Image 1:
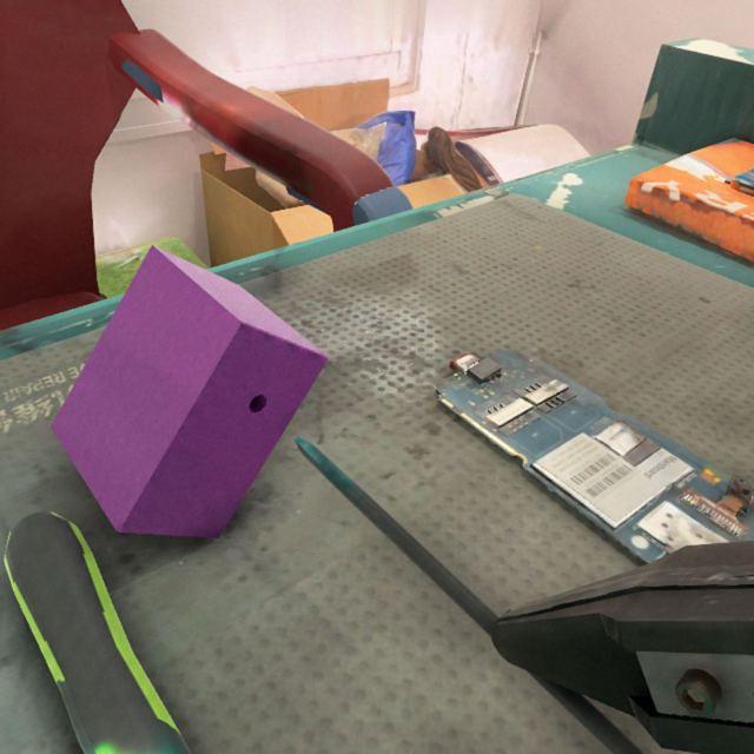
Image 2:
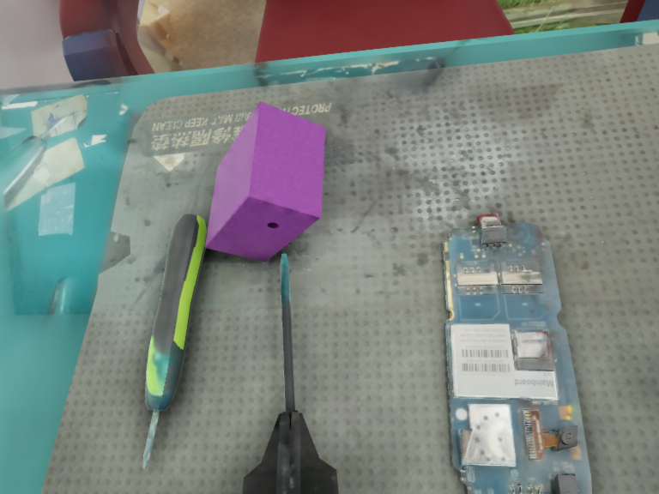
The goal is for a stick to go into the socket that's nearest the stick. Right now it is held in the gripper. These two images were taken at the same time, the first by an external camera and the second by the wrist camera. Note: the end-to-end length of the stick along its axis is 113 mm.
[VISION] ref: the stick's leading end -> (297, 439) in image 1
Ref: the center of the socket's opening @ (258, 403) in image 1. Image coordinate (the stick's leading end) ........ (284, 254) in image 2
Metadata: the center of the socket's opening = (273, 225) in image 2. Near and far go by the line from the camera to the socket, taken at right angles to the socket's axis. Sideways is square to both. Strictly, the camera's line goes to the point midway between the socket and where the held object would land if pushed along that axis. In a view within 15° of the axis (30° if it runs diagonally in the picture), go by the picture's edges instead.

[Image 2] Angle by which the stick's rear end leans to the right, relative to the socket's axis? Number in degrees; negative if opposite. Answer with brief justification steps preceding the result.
Leading end at (284, 254)
50 mm back along its center line: (288, 378)
If it were straight, that would be at (274, 377)
The difference has a component of 15.3 px to the right
At about 2.66 px/mm, that's 15.3 / 2.66 = 5.8 mm
Its rear end leans asin(5.8 / 50) = 7° that way, so its leading end points to the left
Final answer: 7
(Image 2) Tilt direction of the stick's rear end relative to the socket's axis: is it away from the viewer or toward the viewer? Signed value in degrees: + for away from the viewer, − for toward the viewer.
5
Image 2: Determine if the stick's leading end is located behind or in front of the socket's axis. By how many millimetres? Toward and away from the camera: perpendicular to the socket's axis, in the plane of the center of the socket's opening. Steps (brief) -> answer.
Image 2: leading end at (284, 254), socket at (273, 225)
Image 1: leading end at (297, 439), socket at (258, 403)
Let g be the gap along the axis, d the offset away from image 2's camera, and s the offset to the right in image 2
s ≈ 5.6 mm
In image 2 it looks 11.5 mm out along the axis: 0.89 g + 0.45 d - 0.01 s = 11.5
In image 1 it looks -0.4 mm across the axis (down is positive): 0.74 d - 0.68 s = -0.4
Solving: g = 10.7 mm, d = 4.6 mm
Final answer: 4.6 mm behind
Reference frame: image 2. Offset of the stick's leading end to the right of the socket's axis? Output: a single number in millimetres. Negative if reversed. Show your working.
Leading end at (284, 254), socket at (273, 225)
Gap along the axis ≈ 10.6 mm
Pushed straight in, it lands at (285, 231)
Its miss has a component of 13.3 px to the right
Scale that way ≈ 2.4 px/mm
Offset = 13.3 / 2.4 = 5.5 mm
Final answer: 5.5
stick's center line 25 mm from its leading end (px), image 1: (368, 506)
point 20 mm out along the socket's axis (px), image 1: (305, 449)
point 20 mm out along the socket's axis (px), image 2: (268, 270)
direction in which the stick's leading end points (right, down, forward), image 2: [-0.07, -0.95, 0.32]
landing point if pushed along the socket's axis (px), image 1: (273, 416)
